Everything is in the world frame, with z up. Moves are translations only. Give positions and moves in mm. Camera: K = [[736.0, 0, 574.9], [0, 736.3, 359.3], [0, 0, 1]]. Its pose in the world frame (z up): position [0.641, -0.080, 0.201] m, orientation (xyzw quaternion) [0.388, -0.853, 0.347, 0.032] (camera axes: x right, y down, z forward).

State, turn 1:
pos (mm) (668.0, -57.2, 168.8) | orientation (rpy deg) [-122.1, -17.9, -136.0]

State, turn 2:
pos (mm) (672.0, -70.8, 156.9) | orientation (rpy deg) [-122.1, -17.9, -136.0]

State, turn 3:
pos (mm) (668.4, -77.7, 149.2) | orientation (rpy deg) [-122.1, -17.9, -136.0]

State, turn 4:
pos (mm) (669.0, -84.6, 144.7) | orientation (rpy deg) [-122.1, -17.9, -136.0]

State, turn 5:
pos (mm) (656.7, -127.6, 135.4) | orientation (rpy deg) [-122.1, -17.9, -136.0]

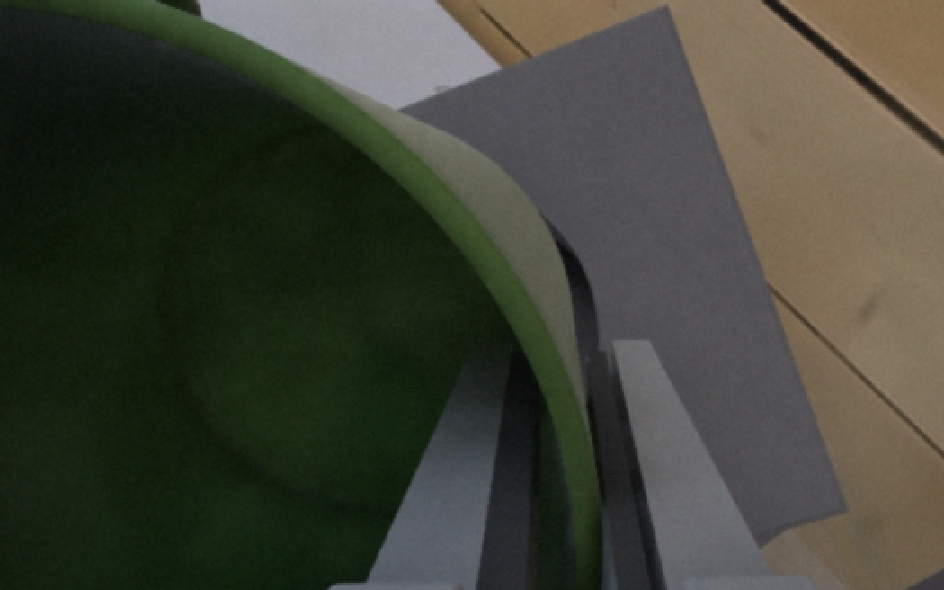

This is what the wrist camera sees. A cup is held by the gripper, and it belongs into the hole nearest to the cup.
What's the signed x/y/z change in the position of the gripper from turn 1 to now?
(-11.3, -70.4, -33.4)
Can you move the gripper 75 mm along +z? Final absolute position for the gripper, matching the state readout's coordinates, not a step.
(656.7, -127.6, 210.4)
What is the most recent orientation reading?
[-122.1, -17.9, -136.0]
